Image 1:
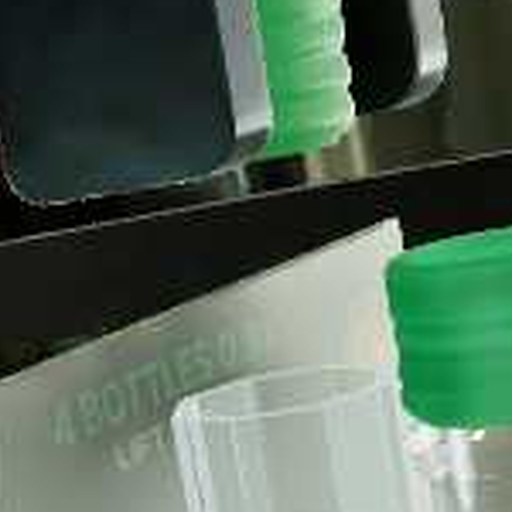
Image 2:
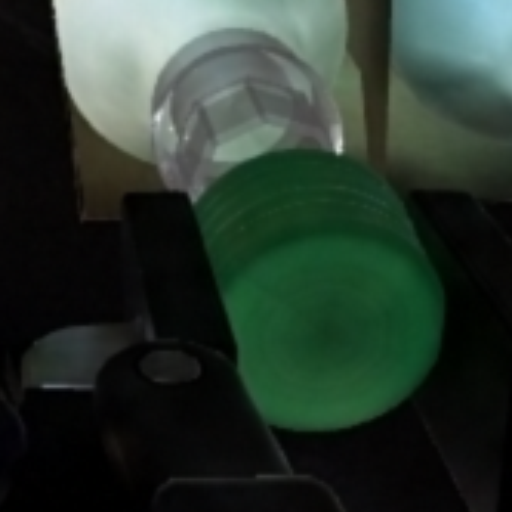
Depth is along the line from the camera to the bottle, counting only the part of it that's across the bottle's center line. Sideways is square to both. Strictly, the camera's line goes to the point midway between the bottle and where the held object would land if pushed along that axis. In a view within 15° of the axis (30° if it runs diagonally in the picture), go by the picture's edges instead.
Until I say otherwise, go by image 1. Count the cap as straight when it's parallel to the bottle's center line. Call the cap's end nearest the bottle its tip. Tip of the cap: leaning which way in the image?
Left
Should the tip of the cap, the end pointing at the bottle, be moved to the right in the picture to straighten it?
Yes
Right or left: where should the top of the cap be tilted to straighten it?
left
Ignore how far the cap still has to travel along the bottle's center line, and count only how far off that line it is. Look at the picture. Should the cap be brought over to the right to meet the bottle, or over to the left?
right
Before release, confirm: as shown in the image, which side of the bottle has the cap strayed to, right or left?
Left
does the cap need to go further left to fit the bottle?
no
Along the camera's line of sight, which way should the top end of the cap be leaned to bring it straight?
Away from the camera
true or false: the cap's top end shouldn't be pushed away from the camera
false
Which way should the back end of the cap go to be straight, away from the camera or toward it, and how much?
Away from the camera, 2 degrees.
